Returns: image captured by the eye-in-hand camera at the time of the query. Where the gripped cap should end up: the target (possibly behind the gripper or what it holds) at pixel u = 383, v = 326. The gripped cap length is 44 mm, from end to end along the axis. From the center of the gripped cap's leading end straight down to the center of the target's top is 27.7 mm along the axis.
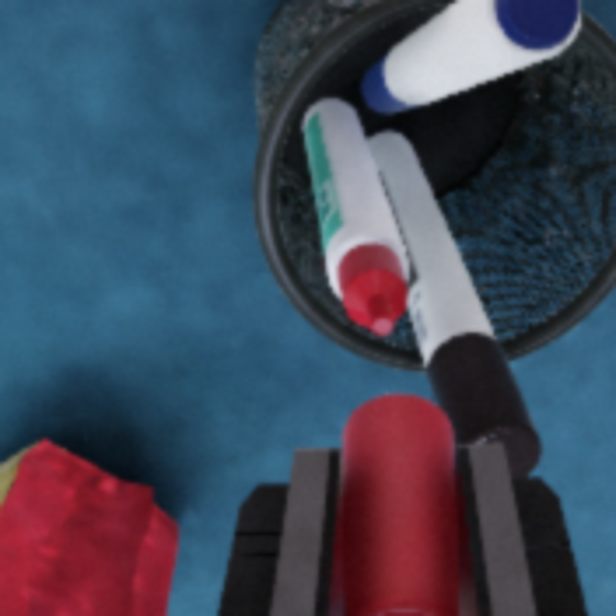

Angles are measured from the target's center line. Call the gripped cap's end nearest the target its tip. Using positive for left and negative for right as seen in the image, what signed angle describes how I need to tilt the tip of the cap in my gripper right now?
8°

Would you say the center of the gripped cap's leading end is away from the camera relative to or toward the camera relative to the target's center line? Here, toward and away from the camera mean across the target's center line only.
away

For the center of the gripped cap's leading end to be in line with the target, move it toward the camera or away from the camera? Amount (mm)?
toward, 4.7 mm

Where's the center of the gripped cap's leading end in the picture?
[397, 438]

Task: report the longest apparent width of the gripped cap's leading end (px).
112 px

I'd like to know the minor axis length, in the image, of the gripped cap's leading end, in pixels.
89 px

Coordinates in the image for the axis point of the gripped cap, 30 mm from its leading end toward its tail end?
[401, 568]

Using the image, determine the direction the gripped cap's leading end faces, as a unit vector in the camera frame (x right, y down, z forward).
[0.10, -0.35, 0.93]

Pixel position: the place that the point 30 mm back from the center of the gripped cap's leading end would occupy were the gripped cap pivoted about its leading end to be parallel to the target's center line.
[433, 562]

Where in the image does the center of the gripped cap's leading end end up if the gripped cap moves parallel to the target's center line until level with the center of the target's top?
[372, 353]
